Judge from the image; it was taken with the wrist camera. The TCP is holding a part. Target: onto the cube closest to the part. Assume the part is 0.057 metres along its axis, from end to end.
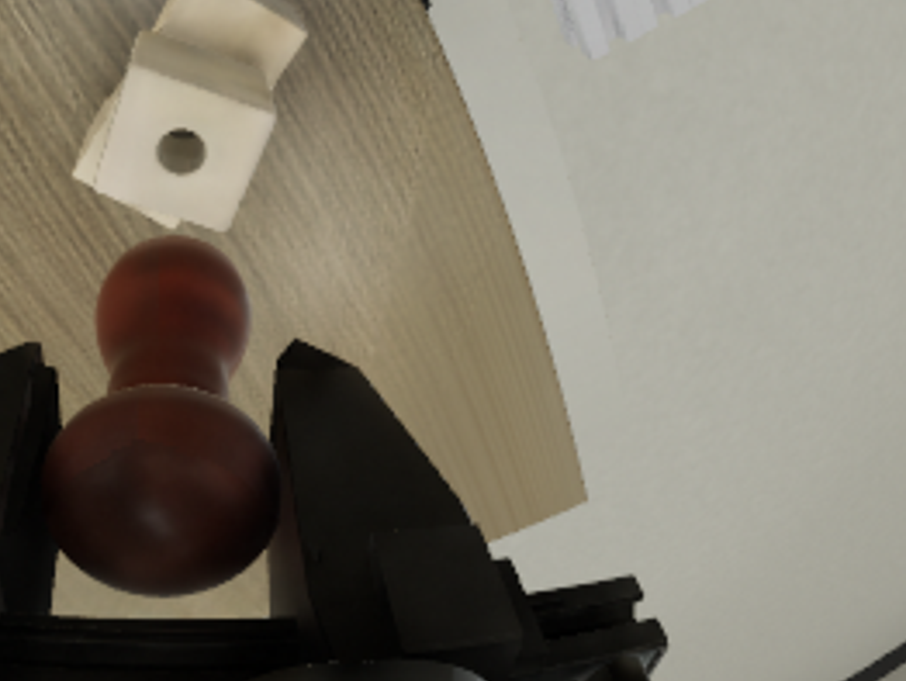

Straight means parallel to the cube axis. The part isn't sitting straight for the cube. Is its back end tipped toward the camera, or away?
Toward
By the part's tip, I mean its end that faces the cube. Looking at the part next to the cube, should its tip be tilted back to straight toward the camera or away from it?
Its tip should be tilted back toward the camera.
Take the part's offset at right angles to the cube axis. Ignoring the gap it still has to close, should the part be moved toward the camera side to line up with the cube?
Yes
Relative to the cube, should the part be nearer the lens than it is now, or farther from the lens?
Nearer
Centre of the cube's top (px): (181, 154)
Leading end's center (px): (174, 298)
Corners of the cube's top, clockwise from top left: (130, 64), (280, 115), (227, 236), (87, 191)
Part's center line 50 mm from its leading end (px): (159, 513)
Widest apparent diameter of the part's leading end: 144 px
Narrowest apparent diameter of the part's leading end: 125 px
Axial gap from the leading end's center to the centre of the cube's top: 34 mm
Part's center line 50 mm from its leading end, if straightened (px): (157, 544)
